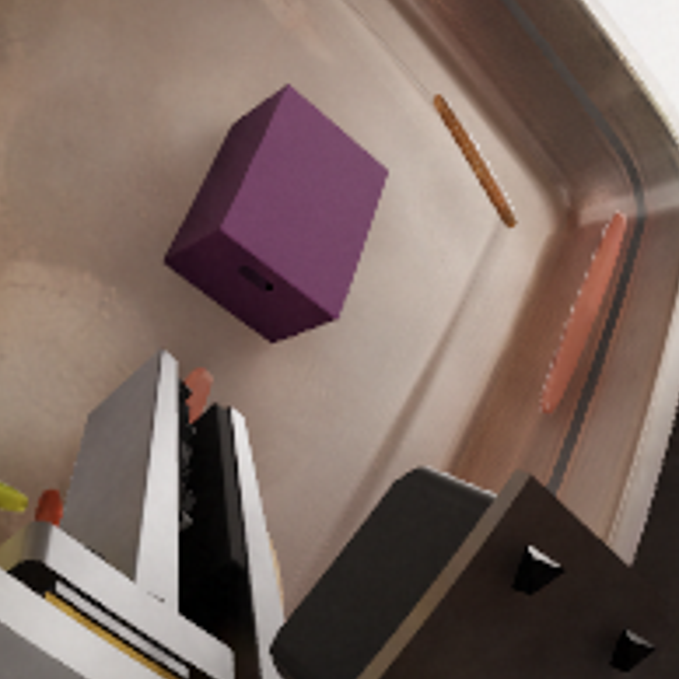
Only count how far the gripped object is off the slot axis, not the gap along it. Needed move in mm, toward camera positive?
5 mm
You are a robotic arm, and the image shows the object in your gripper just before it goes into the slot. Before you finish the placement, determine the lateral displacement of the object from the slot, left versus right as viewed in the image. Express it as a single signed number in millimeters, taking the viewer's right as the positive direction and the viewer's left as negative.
-2 mm
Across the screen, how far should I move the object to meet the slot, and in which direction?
2 mm to the right
